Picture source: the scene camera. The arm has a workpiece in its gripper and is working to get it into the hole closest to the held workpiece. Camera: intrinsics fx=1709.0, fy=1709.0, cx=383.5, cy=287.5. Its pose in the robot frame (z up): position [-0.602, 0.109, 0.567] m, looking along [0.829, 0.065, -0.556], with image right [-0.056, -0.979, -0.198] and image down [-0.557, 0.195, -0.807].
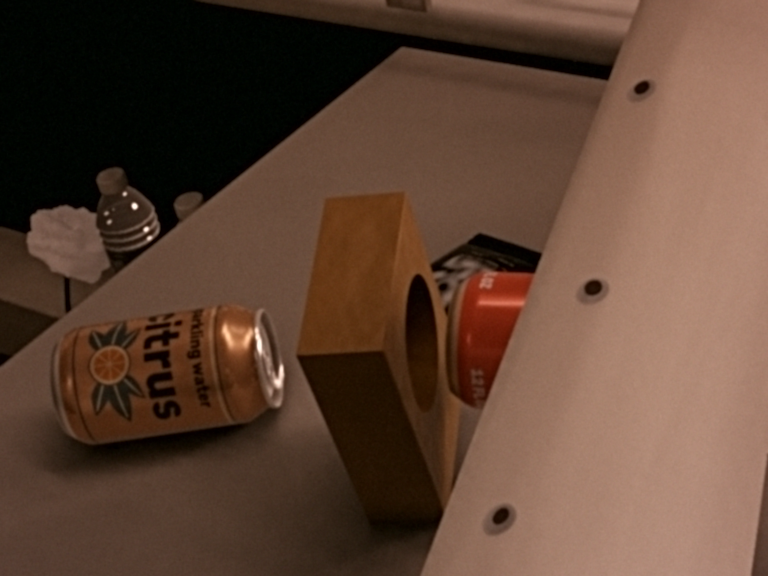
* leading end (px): (455, 339)
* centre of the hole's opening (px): (422, 343)
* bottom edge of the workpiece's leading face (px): (452, 395)
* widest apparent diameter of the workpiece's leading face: 113 px
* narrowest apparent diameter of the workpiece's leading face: 23 px
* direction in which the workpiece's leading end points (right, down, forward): [-0.97, -0.05, 0.24]
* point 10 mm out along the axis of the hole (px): (443, 342)
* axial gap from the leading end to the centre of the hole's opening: 16.3 mm
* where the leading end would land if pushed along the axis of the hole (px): (422, 340)
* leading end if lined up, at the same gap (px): (455, 341)
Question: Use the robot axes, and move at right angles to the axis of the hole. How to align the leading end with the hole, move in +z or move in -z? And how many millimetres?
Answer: -z, 0.9 mm
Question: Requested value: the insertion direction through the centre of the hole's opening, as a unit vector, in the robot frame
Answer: [0.23, 0.97, 0.00]
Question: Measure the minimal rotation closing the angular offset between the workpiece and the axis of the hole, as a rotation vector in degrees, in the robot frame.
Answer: [-5, 1, 3]
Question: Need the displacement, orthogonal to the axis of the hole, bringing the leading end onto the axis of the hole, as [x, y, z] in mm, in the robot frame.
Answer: [-0.8, 0.2, -0.9]
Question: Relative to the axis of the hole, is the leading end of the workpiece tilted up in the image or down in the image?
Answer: up
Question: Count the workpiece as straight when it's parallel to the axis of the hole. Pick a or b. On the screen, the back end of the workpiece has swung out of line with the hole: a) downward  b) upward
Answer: a
